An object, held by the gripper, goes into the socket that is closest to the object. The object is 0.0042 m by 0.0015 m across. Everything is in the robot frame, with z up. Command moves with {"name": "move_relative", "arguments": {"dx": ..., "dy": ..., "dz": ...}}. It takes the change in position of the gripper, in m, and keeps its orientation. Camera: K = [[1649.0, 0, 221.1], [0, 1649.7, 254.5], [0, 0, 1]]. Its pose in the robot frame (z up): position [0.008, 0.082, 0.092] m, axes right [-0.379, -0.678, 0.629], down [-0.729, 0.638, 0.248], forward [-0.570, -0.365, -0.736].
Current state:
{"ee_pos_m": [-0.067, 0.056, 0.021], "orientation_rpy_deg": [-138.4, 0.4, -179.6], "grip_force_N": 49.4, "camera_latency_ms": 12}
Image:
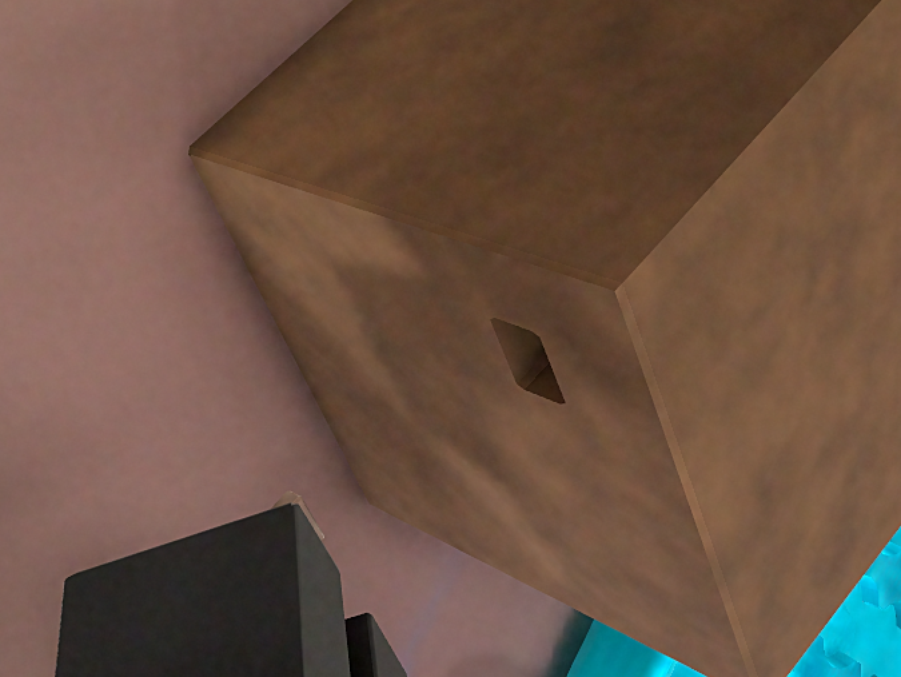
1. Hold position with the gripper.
{"name": "move_relative", "arguments": {"dx": 0.000, "dy": 0.000, "dz": 0.000}}
